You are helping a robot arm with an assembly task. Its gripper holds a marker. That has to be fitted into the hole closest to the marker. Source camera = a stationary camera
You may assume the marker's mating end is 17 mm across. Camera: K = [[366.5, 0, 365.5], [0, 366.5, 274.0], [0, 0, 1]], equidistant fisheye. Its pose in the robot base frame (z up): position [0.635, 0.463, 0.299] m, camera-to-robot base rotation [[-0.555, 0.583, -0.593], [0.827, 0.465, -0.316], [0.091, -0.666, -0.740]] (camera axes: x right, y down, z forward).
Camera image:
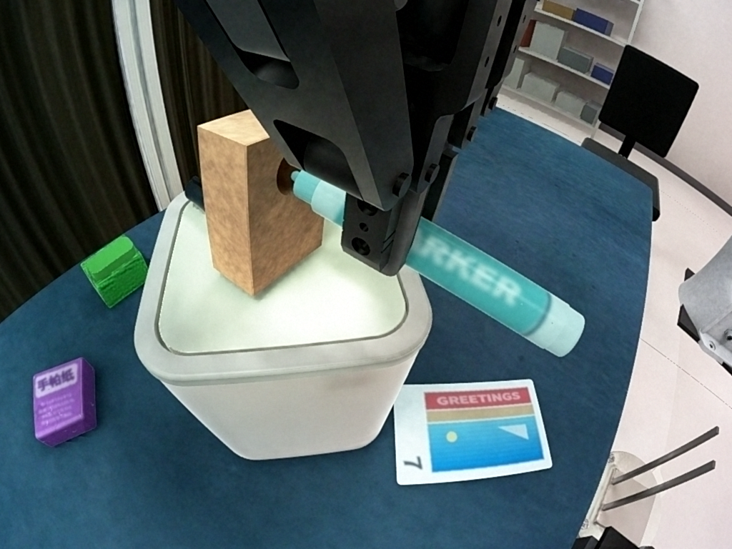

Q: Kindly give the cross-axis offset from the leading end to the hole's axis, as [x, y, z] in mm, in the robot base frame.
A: [-3.6, 0.0, -0.2]
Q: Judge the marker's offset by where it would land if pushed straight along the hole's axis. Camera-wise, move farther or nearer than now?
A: Farther
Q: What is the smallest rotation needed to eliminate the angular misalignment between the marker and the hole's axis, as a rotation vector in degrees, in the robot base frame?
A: [5, 0, -1]
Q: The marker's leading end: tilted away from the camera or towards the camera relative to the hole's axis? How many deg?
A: Towards, 4°
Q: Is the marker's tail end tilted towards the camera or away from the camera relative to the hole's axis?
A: Away
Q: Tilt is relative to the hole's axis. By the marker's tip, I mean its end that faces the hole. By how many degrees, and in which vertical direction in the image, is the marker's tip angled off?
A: 3° up
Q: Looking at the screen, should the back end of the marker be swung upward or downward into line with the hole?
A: upward
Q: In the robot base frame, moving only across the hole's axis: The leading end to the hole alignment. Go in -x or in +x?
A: -x
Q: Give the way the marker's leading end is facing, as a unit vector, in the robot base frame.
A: [0.02, -1.00, 0.09]
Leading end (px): x=292, y=174
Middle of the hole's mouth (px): x=296, y=169
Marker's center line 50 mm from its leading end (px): x=404, y=235
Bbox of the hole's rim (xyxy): [276, 143, 314, 195]
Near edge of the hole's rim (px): x=280, y=162
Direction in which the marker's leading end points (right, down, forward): [-0.83, -0.51, 0.24]
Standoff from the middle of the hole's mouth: 1 mm
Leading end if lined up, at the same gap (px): x=298, y=170
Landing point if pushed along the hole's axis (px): x=289, y=172
